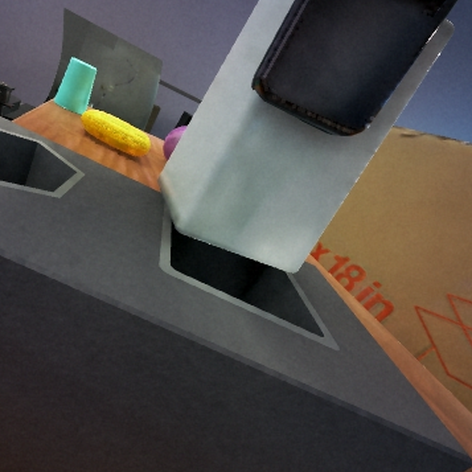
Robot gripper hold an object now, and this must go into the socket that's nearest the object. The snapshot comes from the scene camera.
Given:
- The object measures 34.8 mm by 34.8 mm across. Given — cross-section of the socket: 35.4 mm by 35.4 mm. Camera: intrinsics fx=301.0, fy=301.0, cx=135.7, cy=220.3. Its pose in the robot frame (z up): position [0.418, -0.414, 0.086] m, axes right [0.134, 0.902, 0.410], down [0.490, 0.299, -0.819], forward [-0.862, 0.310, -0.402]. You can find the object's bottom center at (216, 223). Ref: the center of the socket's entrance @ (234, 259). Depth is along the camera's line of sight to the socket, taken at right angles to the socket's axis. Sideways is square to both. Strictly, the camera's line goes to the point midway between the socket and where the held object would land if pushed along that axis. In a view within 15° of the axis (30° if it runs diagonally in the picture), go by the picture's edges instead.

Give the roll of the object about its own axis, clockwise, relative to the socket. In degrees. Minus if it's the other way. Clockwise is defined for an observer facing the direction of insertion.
-11
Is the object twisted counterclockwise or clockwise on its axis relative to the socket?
counterclockwise
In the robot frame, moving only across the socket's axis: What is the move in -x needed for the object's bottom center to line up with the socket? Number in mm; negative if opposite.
-14
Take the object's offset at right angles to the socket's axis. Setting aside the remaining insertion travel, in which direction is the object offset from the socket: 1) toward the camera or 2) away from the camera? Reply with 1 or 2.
2
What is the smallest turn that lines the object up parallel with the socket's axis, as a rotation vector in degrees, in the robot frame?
[-1, 1, 0]
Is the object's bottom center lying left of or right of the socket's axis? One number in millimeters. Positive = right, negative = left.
-9
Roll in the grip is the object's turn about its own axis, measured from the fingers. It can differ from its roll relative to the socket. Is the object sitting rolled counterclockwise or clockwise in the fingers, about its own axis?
counterclockwise
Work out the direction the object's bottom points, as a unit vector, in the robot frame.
[0.02, 0.01, -1.00]
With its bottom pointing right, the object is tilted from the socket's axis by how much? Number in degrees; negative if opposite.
1
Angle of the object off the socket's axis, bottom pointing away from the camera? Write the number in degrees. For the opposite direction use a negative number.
-1
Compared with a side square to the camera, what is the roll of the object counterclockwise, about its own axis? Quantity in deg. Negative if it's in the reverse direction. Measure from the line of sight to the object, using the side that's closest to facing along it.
29
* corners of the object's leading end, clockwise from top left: (154, 181), (243, 216), (297, 277), (175, 233)
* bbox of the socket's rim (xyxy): [170, 205, 327, 339]
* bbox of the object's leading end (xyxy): [154, 181, 297, 277]
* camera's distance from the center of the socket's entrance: 8.0 cm
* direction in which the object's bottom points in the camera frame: [-0.40, 0.83, 0.39]
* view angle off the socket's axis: 69 degrees
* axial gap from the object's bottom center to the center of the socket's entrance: 2 mm
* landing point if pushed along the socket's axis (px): (212, 229)
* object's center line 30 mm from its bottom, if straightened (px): (279, 124)
